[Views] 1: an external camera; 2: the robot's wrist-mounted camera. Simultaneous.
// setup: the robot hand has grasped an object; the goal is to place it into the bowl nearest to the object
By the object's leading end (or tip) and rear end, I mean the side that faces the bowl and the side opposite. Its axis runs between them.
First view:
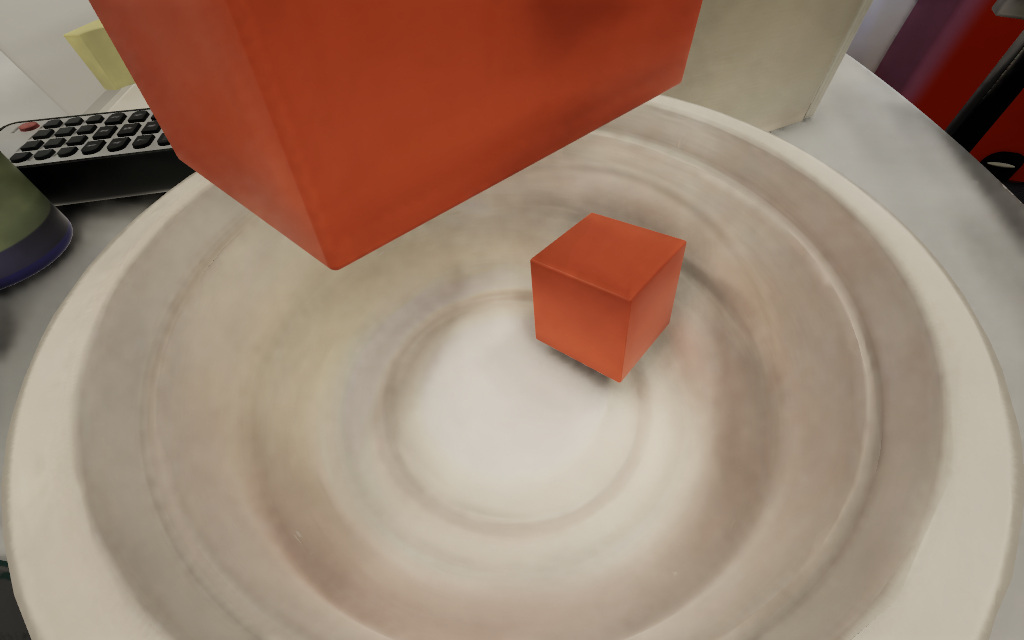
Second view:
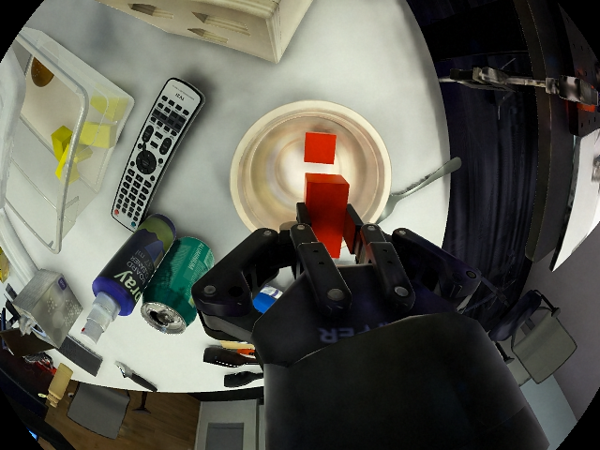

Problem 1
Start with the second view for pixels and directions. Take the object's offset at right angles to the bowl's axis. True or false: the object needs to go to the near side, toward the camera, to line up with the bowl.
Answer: True

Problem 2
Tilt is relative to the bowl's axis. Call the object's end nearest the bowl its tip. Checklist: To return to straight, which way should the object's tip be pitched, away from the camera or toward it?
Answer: The tip should be pitched 5° toward the camera.

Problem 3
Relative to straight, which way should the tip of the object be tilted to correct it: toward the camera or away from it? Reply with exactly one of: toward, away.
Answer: toward

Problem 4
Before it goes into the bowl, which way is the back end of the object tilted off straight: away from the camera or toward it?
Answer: The back end is tilted 5° toward the camera.
